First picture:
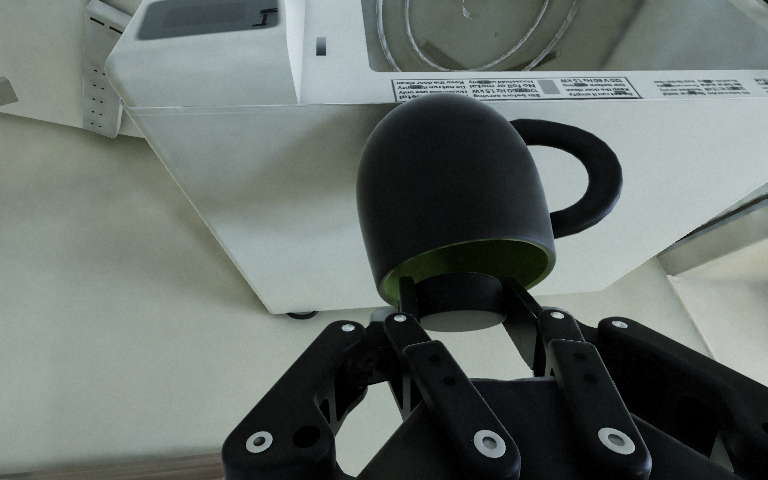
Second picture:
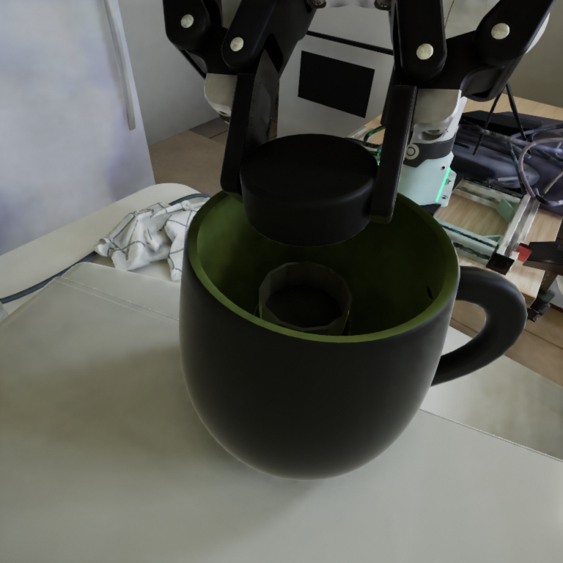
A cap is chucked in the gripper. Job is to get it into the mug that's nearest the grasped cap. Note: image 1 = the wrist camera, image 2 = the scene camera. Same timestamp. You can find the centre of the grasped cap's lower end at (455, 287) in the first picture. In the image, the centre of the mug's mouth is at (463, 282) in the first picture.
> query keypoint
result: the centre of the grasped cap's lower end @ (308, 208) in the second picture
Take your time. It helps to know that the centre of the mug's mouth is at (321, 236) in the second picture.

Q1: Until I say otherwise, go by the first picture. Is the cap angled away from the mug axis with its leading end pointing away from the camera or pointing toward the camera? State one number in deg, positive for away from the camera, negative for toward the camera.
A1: -2
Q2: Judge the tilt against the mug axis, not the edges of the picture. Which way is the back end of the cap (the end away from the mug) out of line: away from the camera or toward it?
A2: Away from the camera
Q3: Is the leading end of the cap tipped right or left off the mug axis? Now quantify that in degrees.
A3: 6° right
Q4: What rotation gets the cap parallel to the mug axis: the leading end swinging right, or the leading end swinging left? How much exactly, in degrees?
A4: 6° left
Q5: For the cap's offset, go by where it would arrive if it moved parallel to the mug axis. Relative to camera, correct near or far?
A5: Far
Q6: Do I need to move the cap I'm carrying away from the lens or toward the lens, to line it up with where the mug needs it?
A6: I need to move it away from the lens.
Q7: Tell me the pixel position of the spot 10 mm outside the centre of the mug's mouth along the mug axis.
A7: (468, 301)
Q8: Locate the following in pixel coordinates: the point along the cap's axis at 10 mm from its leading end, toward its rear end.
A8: (457, 307)
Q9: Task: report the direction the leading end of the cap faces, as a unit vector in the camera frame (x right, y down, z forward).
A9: [0.00, -0.88, 0.47]
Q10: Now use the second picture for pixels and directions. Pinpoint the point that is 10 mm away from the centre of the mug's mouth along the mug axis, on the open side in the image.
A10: (325, 210)
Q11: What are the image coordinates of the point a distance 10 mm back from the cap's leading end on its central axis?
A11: (308, 182)
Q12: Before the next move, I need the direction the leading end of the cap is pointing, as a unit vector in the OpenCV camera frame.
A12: [0.05, 0.70, 0.71]
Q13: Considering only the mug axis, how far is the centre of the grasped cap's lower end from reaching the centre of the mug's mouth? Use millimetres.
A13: 4.9 mm
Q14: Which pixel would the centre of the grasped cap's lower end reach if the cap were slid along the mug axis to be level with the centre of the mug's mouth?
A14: (307, 220)
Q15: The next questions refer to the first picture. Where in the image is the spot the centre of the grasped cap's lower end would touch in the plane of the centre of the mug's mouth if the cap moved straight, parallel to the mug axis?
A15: (453, 278)
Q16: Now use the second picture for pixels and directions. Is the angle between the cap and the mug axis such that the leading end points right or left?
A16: right
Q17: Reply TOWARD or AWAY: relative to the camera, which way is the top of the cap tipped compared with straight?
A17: TOWARD
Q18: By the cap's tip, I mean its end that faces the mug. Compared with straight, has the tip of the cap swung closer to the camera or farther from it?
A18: farther
